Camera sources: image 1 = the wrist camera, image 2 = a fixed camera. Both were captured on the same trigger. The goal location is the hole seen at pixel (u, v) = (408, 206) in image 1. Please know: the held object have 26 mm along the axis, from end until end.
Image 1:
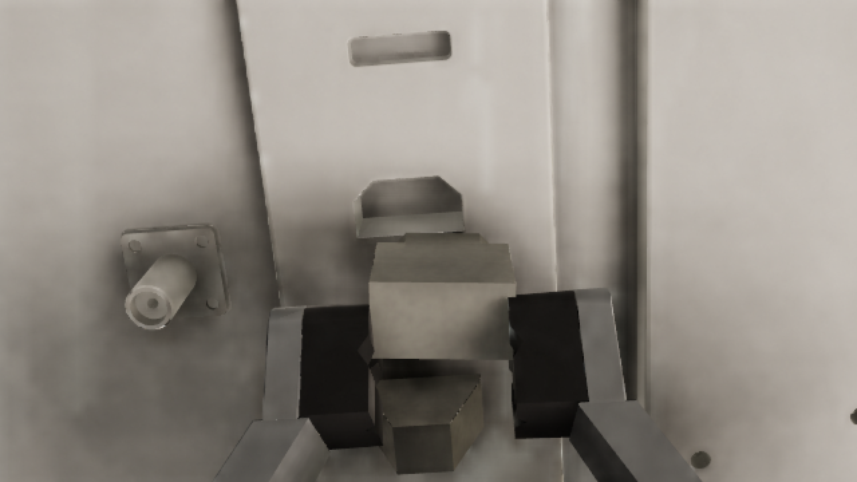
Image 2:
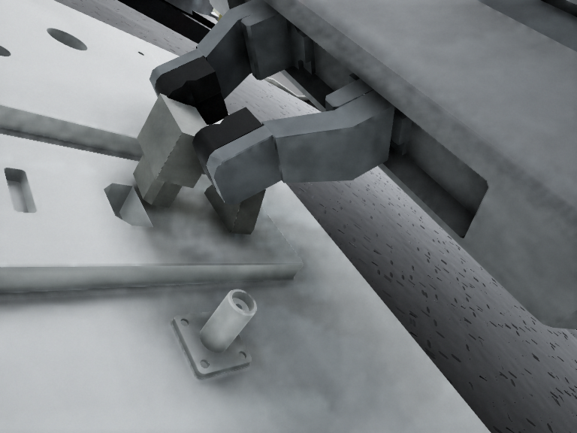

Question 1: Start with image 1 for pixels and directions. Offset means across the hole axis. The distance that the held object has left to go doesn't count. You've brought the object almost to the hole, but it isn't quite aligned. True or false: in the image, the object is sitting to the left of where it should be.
False
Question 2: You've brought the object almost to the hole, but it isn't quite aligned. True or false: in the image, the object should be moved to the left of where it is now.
True
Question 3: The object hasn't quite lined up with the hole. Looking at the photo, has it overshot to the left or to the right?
It has overshot to the right.
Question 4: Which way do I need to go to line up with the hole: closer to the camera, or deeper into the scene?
Closer to the camera.
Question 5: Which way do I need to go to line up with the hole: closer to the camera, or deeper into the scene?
Closer to the camera.
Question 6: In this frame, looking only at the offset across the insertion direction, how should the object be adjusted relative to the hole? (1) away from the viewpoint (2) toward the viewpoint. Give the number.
2
